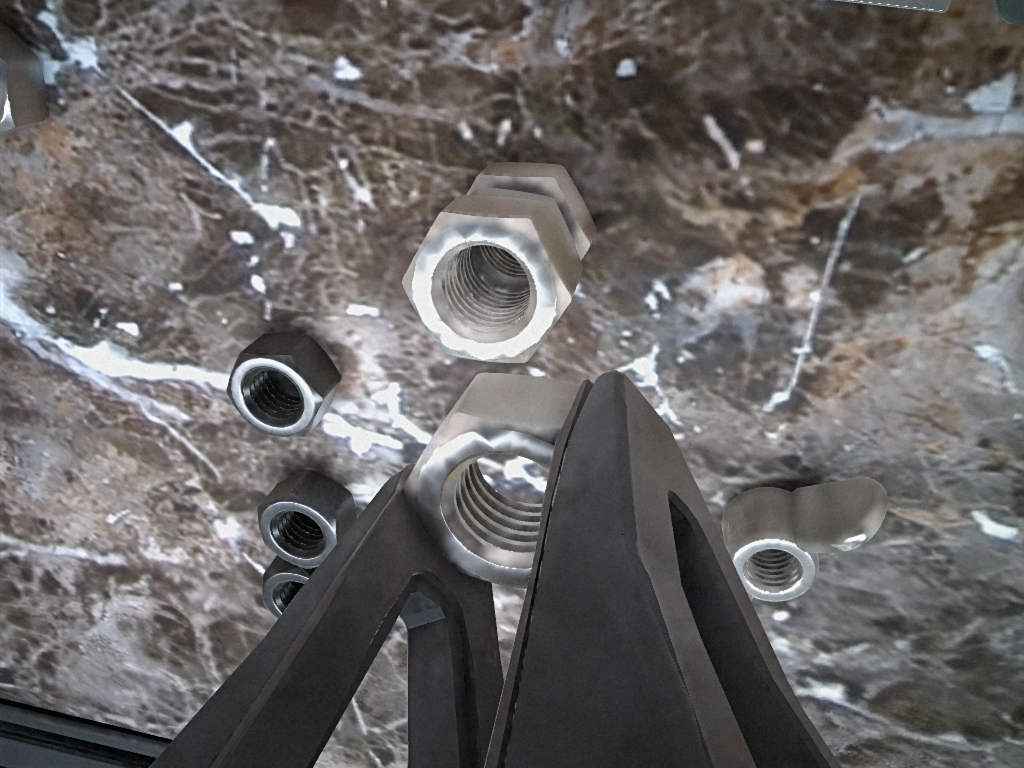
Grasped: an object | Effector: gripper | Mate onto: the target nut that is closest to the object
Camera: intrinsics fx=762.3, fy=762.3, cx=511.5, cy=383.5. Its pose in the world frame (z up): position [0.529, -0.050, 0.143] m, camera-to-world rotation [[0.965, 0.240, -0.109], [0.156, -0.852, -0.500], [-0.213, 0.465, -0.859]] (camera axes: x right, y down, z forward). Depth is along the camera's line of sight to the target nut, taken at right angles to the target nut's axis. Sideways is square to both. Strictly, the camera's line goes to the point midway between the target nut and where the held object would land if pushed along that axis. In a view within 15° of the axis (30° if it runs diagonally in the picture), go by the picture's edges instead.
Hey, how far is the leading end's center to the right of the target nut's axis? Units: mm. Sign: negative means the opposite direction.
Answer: 16.1
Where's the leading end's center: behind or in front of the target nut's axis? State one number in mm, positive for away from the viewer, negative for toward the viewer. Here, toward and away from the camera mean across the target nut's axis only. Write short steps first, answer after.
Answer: Leading end at [530, 454], target nut at [482, 293]
Gap along the axis ≈ 24.0 mm
Pushed straight on, it lands at [559, 371]
Its miss has a component of 36.2 px away from the viewer
Scale that way ≈ 5.75 px/mm
Offset = 36.2 / 5.75 = 6.3 mm
Final answer: 6.3
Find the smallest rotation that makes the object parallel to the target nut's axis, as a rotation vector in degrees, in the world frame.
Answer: [0, 1, 0]
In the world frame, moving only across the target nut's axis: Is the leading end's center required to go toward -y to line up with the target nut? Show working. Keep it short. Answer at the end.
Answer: Move to the right ≈ -16.1 mm, along [0.97, -0.25, 0.00]
Move away from the viewer ≈ -6.3 mm, along [-0.25, -0.97, 0.00]
y: -16.1 × -0.25 + -6.3 × -0.97 = 10.1 mm
Final answer: no
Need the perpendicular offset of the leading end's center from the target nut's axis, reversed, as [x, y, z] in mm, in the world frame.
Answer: [-14.1, 10.1, 0.0]
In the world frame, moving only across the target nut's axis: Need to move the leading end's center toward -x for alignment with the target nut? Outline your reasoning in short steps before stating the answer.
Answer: Move to the right ≈ -16.1 mm, along [0.97, -0.25, 0.00]
Move away from the viewer ≈ -6.3 mm, along [-0.25, -0.97, 0.00]
x: -16.1 × 0.97 + -6.3 × -0.25 = -14.0 mm
Final answer: yes
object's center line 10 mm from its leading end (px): [513, 500]
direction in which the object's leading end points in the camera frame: [0.22, -0.46, 0.86]
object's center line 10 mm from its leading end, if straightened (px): [514, 500]
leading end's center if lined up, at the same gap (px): [435, 362]
